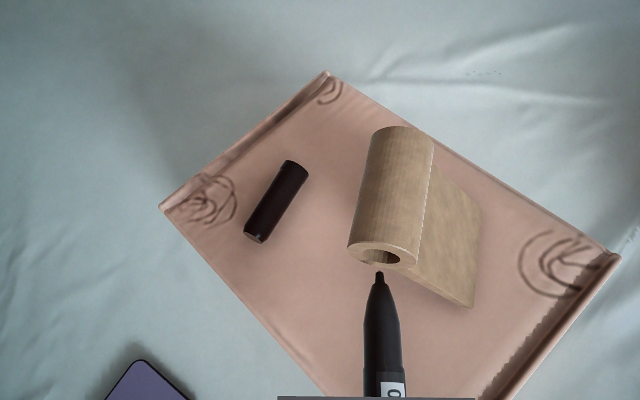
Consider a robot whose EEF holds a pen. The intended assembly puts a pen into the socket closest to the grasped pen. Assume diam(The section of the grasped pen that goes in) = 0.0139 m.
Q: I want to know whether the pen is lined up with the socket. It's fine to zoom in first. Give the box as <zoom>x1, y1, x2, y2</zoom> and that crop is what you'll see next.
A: <zoom>250, 160, 480, 390</zoom>
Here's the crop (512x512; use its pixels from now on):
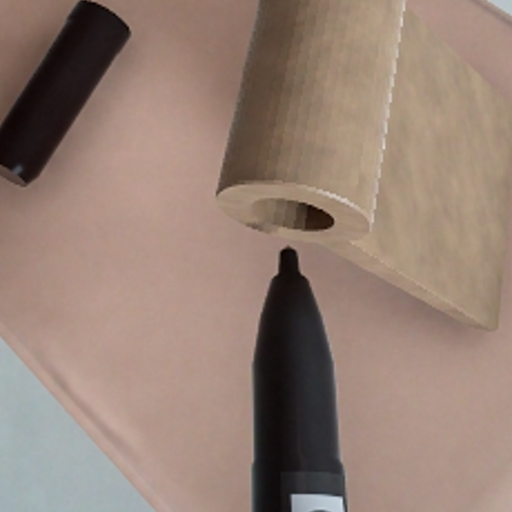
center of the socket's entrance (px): x=292, y=215
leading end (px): x=287, y=244
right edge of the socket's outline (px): x=335, y=223
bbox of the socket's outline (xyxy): [250, 198, 335, 231]
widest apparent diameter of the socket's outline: 86 px
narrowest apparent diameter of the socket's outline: 29 px
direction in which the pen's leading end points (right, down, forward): [0.03, -0.86, 0.50]
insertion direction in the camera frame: [0.23, -0.88, 0.42]
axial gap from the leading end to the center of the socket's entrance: 3.3 mm
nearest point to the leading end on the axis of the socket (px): x=288, y=233
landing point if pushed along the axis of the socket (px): x=291, y=227

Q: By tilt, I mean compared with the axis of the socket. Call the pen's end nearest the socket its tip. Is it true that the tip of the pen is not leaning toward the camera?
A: Yes

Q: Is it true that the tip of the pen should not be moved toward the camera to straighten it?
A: No

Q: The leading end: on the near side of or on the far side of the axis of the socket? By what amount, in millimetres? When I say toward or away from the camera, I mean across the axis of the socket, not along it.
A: far side, 6.7 mm

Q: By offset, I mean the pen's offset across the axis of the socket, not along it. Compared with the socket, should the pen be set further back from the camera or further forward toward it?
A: Further forward

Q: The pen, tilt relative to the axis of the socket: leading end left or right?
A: left

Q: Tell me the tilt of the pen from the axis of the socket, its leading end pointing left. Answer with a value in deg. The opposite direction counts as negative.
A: +12
